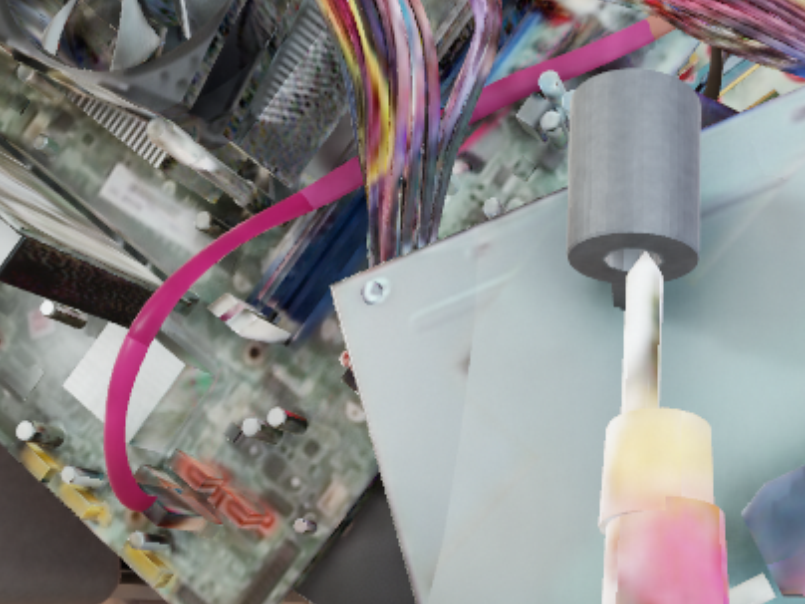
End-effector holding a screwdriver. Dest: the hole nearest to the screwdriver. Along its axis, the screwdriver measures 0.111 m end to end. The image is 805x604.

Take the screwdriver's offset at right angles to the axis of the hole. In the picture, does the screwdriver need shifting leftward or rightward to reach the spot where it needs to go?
It needs shifting leftward.
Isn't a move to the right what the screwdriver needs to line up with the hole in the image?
No
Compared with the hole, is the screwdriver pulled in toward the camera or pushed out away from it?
Pulled in
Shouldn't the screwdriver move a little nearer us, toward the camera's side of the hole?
No
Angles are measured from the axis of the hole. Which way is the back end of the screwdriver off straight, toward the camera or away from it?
Toward the camera, by 14°.
